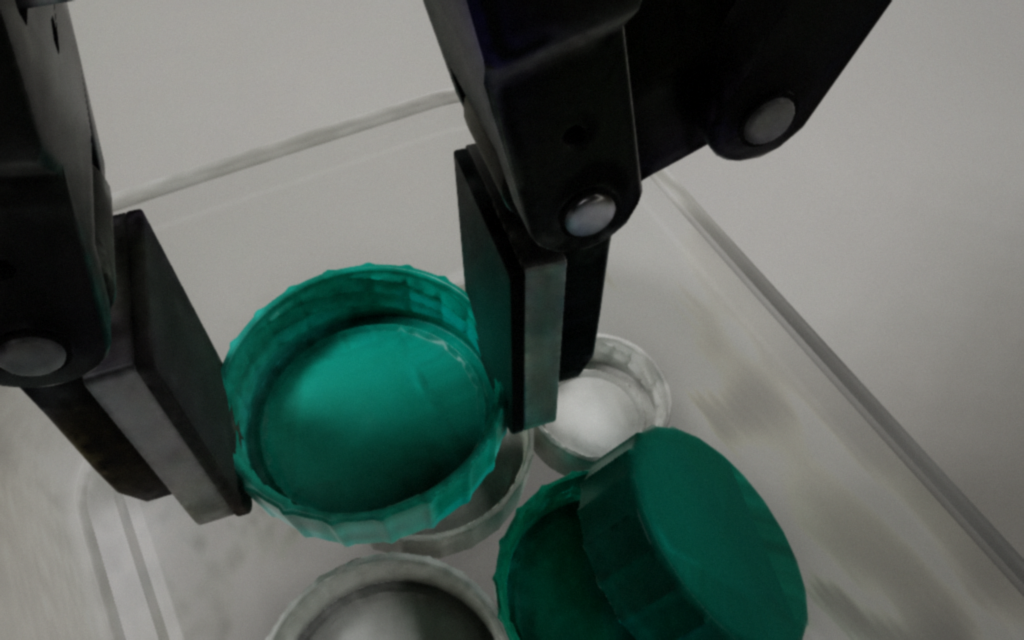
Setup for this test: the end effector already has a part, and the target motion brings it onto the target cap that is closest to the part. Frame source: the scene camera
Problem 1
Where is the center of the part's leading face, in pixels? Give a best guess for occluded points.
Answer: (375, 419)
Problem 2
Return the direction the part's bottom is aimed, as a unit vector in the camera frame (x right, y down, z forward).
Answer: [0.00, 0.58, 0.81]
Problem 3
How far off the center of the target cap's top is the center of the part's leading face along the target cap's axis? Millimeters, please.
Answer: 20.6 mm
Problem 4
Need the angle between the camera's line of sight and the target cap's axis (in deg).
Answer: 27 degrees
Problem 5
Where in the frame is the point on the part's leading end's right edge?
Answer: (506, 396)
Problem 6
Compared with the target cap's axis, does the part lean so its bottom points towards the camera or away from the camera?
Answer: Towards
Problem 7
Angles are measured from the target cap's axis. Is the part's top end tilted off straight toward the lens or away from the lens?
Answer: Away from the lens, 2 degrees.
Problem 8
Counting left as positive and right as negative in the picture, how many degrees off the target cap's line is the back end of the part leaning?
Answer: 3°
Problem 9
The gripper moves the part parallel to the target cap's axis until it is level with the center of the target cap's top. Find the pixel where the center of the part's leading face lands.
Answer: (385, 475)
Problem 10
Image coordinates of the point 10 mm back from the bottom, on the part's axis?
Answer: (364, 385)
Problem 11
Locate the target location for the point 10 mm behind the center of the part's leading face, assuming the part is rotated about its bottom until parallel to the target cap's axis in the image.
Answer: (368, 386)
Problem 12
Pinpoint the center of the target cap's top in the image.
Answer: (424, 431)
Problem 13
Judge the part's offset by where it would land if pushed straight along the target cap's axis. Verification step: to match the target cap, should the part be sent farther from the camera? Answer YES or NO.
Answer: YES
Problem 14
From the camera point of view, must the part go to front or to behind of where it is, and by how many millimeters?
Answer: To behind, 7.1 mm
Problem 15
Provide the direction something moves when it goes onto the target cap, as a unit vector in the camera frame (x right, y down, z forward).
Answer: [-0.06, 0.57, 0.82]
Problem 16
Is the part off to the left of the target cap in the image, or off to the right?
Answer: It's off to the left.
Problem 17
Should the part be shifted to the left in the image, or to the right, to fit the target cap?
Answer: It should be shifted to the right.
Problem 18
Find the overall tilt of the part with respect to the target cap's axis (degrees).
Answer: 3 degrees
